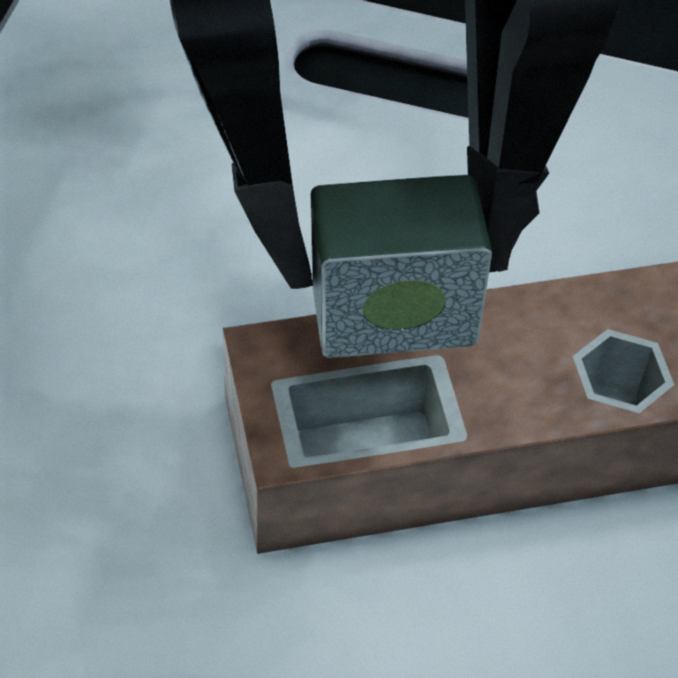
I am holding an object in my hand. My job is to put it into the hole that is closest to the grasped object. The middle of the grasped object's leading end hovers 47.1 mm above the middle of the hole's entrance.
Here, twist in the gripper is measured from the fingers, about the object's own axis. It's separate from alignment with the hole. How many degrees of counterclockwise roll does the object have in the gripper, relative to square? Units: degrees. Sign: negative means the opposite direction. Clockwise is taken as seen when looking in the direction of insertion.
-2
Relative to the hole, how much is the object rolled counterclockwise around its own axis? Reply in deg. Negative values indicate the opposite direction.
-5
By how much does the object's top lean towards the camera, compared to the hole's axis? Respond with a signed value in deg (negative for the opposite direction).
0
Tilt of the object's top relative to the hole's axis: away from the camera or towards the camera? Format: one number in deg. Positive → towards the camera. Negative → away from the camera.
0
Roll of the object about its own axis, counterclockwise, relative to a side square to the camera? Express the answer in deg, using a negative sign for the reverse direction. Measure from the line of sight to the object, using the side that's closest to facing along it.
+12
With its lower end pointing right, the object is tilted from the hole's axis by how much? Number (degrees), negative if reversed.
+1
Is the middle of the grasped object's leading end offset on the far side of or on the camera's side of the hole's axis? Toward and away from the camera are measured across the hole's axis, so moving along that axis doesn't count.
camera's side
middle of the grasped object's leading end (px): [394, 319]
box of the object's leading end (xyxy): [312, 279, 478, 360]
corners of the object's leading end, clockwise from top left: [312, 291], [463, 279], [478, 347], [322, 360]
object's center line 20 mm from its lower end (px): [399, 265]
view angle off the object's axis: 37°
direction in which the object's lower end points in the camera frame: [-0.03, 0.59, 0.80]
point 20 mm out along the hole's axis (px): [372, 365]
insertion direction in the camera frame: [-0.04, 0.59, 0.81]
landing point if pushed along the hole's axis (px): [382, 428]
